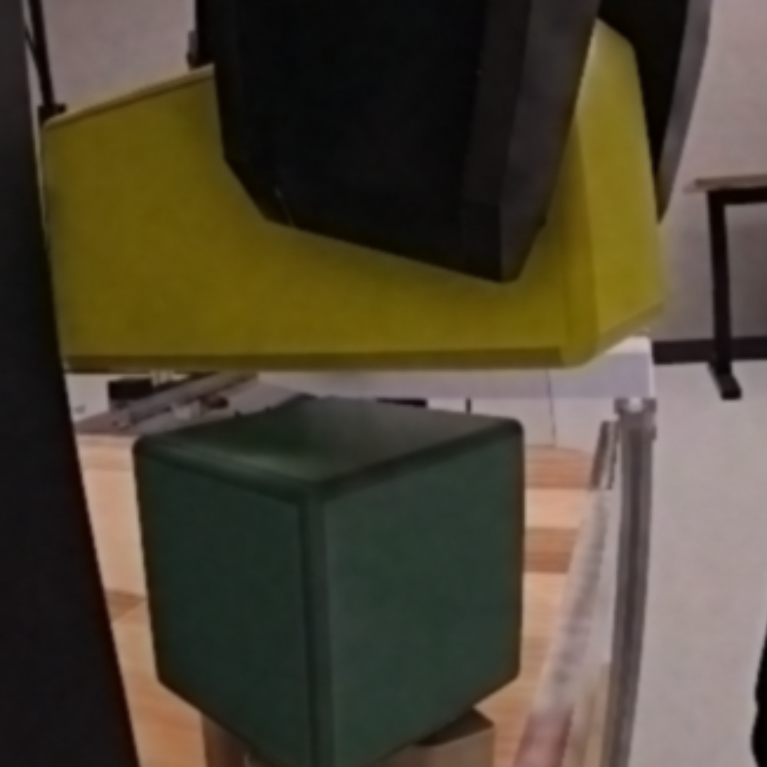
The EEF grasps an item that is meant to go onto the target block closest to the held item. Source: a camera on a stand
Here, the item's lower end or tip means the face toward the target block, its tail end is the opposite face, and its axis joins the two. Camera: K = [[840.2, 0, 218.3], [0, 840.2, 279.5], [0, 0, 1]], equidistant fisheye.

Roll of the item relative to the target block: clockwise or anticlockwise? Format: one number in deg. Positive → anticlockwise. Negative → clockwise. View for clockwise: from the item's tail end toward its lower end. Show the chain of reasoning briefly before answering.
Across its lower end, its midline runs from (145, 354) to (636, 343)
Matched to the target block, that would run from (191, 346) to (604, 357)
So it's rolled about 14° anticlockwise
So: 14
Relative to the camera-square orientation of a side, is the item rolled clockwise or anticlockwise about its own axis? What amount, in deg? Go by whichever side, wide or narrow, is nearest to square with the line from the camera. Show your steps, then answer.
Across its lower end, its midline runs from (145, 354) to (636, 343)
Square to the camera, that would run from (66, 376) to (626, 321)
So it's rolled about 33° clockwise
So: 33° clockwise
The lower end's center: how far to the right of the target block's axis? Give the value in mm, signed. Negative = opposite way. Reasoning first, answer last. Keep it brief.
Lower end at (346, 352), target block at (323, 428)
Gap along the axis ≈ 7.2 mm
Pushed straight on, it lands at (350, 420)
Its miss has a component of 27.5 px to the right
Scale that way ≈ 9.8 px/mm
Offset = 27.5 / 9.8 = 2.8 mm
So: 2.8
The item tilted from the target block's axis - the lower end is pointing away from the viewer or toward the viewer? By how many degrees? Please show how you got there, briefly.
If it were straight, the item would be seen about 82° from end-on
It's seen about 83° from end-on
Its tail end leans 83 - 82 = 1° away from the viewer, so its lower end points toward the viewer
So: 1° toward
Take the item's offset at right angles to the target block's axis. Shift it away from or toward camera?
Toward
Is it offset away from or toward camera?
Away
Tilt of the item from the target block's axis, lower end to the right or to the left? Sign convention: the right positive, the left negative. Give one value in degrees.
1
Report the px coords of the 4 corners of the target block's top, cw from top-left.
(124, 436), (333, 391), (530, 414), (307, 489)
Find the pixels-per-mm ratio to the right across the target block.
10.0
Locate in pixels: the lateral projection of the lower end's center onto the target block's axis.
(319, 358)
